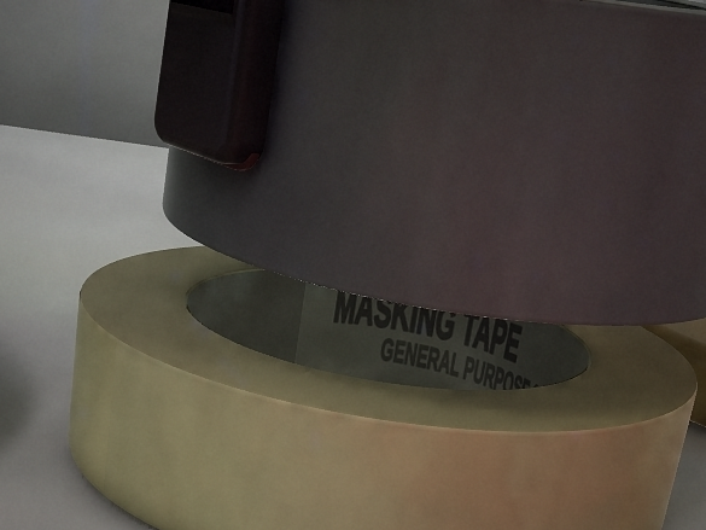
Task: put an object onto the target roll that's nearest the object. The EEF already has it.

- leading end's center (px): [448, 241]
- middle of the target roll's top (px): [388, 319]
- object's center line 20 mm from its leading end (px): [466, 131]
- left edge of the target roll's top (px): [87, 273]
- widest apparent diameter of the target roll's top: 626 px
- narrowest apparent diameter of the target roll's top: 163 px
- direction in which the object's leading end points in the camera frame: [-0.14, 0.96, 0.25]
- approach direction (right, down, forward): [-0.13, 0.96, 0.24]
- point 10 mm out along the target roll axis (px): [395, 267]
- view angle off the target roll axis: 75°
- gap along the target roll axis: 17.3 mm
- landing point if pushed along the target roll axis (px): [434, 333]
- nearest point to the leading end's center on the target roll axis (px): [401, 229]
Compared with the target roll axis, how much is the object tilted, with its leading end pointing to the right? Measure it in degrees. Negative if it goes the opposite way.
0
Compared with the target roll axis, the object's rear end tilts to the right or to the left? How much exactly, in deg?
0°
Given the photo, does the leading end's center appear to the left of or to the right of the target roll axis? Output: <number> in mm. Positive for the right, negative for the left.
8.7
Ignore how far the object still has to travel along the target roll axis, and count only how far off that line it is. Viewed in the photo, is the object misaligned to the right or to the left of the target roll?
Right
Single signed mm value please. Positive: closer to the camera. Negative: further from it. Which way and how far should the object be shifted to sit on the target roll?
-4.5
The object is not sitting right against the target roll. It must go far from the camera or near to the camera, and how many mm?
Far from the camera, by 4.5 mm.
